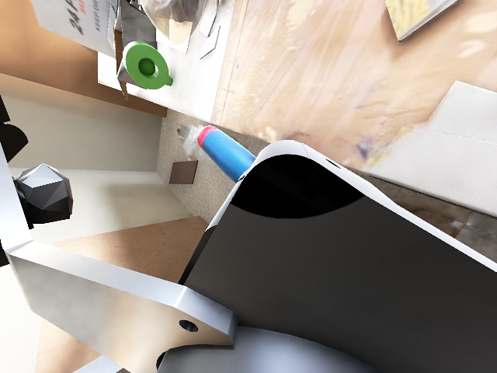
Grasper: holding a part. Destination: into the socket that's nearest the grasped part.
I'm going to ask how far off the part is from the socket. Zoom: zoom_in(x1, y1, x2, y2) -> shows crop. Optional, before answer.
zoom_in(110, 30, 280, 200)
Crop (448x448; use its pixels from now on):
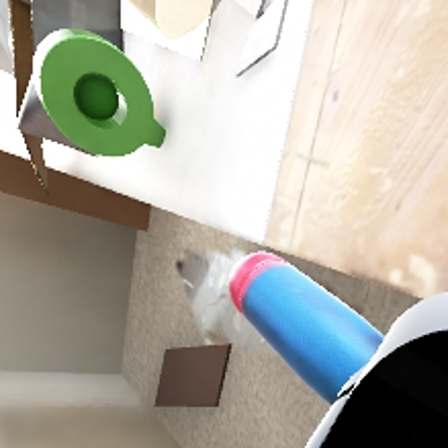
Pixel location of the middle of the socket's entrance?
(101, 102)
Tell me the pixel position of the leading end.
(251, 277)
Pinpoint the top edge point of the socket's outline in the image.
(89, 72)
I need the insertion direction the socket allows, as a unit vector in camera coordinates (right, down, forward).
[-0.57, -0.65, 0.50]
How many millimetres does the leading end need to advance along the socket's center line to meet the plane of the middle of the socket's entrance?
Hard to tell at this size: about 227 to 269 mm. A closer look would settle it.
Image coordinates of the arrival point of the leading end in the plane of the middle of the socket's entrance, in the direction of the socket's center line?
(94, 98)
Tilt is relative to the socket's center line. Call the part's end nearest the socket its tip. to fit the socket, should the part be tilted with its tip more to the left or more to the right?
right
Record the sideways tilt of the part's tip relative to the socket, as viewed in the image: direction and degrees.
Left, 8°
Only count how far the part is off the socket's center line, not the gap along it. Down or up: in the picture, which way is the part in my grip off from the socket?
up
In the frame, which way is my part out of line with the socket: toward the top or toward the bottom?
top
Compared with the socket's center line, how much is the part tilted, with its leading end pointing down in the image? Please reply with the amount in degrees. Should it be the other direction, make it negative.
-4
